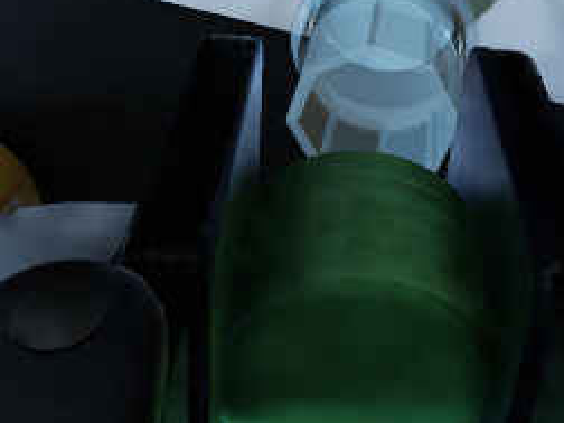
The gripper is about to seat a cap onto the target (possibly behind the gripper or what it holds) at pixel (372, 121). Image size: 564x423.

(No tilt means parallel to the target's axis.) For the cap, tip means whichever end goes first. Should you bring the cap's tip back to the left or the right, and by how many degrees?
The right, 6°
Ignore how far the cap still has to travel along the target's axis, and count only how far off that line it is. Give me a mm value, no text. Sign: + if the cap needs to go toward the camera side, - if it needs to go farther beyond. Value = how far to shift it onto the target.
6
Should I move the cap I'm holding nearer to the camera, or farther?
I should move it nearer.
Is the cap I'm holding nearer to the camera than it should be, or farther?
It's farther than it should be.
